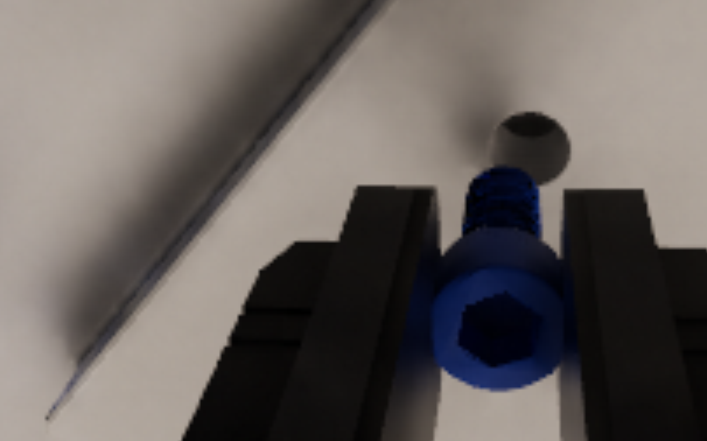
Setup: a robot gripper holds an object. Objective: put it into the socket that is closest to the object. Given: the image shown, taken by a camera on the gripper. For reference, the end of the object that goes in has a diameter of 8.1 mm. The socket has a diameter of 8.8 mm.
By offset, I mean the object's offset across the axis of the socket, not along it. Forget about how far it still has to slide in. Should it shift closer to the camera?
Yes
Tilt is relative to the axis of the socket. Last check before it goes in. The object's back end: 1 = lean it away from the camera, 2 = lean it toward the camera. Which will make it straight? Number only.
1
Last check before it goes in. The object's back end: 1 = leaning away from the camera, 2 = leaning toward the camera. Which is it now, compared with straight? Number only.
2
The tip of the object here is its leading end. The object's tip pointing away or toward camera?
away
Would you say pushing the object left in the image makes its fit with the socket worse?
Yes
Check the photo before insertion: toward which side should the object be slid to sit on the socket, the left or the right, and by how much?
The right, 2.7 mm
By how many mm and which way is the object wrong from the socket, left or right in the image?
2.7 mm left
